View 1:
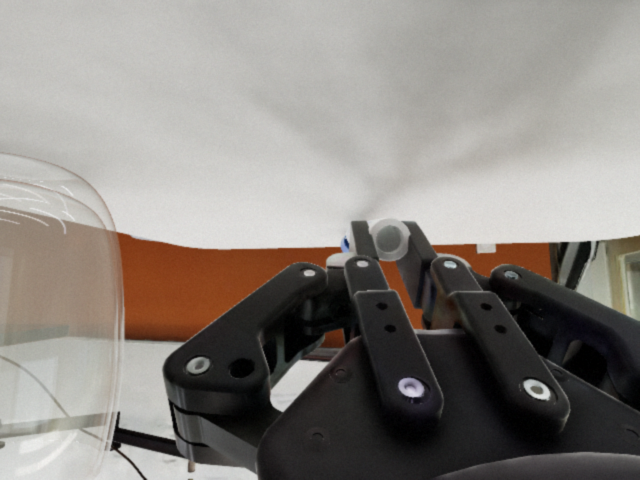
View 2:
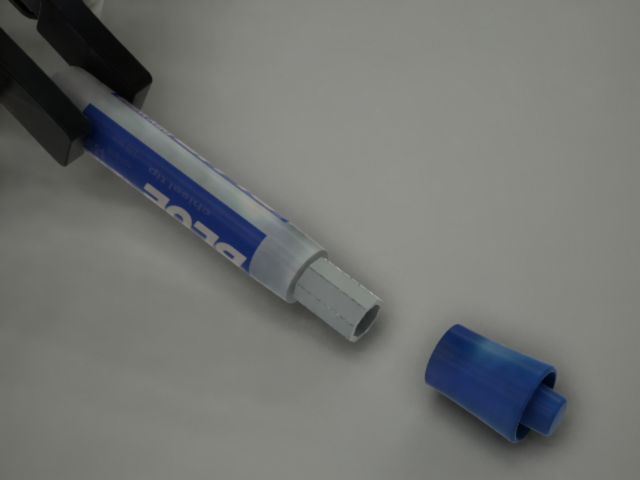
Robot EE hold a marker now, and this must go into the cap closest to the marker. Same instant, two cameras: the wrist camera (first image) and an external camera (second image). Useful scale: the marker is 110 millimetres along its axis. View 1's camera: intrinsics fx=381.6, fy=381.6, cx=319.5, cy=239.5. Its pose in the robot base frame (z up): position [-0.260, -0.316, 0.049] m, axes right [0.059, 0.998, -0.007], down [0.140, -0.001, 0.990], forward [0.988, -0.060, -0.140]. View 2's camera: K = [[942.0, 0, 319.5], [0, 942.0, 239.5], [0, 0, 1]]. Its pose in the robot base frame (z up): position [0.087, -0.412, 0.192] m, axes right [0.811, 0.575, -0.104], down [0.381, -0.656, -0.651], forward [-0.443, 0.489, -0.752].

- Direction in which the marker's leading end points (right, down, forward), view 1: [-0.04, -0.03, 1.00]
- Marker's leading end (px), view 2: (366,321)
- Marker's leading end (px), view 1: (354,234)
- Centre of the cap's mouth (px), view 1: (354,240)
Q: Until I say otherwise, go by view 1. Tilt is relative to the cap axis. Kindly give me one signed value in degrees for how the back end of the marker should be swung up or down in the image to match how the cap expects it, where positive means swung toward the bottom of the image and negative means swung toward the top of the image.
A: -10.1°
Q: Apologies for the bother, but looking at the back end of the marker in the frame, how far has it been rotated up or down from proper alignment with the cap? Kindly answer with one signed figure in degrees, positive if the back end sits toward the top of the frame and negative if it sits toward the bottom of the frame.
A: -10.1°
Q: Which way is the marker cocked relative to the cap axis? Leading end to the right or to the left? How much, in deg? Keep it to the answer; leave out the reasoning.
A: Left, 2.7°
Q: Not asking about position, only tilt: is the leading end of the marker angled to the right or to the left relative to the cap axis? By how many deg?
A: Left, 2.7°
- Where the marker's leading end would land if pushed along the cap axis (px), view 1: (352,239)
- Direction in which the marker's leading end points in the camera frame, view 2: [0.76, 0.55, -0.35]
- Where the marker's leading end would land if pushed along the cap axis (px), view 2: (440,362)
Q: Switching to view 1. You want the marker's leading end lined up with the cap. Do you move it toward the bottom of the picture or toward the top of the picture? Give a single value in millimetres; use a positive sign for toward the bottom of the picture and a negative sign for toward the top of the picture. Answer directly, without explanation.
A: +1.4
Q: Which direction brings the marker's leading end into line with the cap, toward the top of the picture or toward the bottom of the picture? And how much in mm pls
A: Down, 1.4 mm
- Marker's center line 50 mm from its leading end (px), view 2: (217,208)
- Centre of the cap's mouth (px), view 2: (444,354)
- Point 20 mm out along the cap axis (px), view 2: (373,315)
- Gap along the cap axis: 21.0 mm
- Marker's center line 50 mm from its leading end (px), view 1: (366,236)
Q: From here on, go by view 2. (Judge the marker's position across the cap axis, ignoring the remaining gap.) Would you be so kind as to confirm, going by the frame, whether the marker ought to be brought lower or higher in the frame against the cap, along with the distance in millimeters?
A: Higher, 2.0 mm
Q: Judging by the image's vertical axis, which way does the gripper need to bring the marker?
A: Up
